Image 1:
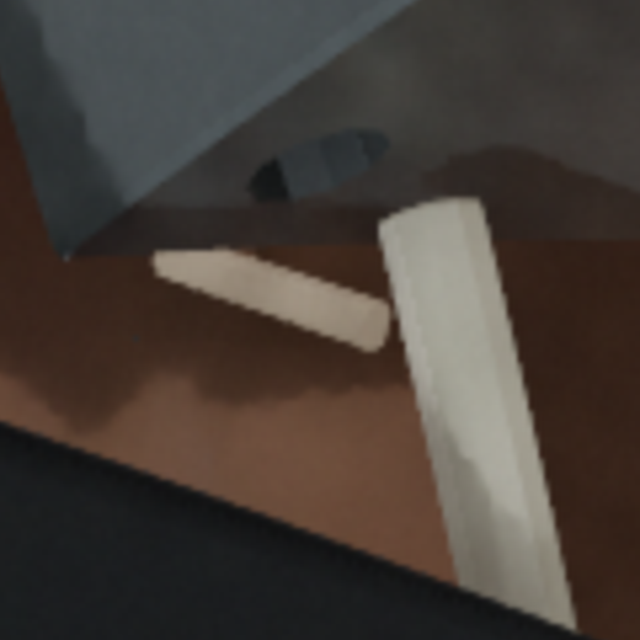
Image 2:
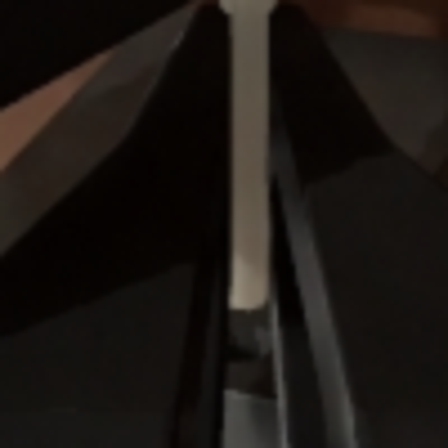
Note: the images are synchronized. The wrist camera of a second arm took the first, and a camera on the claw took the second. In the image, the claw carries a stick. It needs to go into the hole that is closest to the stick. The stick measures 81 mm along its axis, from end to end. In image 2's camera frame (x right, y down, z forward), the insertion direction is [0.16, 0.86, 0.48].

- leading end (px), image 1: (428, 211)
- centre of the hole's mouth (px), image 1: (318, 166)
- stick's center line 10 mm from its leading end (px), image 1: (484, 455)
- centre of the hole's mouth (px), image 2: (242, 343)
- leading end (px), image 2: (244, 298)
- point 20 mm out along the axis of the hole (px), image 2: (215, 178)
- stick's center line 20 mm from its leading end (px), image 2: (246, 136)
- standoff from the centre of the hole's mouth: 2.5 mm
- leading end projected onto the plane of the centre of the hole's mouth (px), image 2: (247, 318)
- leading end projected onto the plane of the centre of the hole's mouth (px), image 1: (408, 154)
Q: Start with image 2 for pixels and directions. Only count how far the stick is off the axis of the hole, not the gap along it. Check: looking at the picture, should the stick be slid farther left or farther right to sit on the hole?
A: Farther left
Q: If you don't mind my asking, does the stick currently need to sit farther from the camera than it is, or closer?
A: closer
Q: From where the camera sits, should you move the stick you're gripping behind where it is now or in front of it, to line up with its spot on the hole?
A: In front
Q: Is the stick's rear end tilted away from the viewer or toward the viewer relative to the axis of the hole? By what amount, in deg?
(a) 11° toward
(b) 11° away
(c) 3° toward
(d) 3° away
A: c
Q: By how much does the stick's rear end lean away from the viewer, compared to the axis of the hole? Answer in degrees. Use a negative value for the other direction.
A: -3
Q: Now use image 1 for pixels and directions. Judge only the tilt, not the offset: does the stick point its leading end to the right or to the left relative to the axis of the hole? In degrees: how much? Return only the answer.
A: 6° right
